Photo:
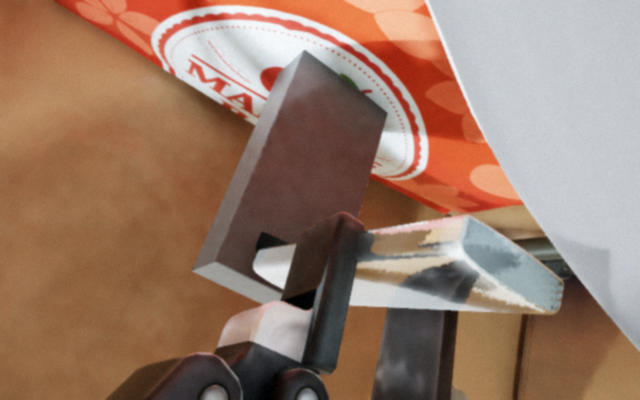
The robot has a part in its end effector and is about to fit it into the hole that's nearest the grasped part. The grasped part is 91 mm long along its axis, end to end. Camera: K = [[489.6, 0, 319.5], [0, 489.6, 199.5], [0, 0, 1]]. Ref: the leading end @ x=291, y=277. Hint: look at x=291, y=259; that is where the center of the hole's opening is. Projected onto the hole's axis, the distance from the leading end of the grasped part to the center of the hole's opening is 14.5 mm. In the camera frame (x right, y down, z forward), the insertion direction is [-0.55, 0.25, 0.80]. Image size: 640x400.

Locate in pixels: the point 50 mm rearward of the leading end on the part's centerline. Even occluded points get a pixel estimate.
x=380, y=274
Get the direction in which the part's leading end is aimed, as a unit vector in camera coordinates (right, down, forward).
[-0.52, 0.15, 0.84]
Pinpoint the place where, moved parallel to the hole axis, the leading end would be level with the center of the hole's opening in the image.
x=271, y=282
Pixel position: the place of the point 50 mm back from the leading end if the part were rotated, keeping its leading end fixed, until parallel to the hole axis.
x=385, y=255
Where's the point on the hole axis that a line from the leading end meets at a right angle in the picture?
x=311, y=253
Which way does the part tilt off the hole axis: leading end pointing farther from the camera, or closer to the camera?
Farther
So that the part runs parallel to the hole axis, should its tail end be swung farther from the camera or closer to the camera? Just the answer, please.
Farther
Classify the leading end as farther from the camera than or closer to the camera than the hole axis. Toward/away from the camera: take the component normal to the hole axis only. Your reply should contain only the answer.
Closer
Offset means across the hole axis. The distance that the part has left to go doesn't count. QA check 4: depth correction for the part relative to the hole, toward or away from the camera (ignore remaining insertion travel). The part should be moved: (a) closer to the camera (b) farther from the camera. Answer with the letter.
b
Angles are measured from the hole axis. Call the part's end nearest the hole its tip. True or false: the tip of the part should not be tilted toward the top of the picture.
True
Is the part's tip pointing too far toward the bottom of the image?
No
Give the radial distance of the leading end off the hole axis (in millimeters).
13 mm
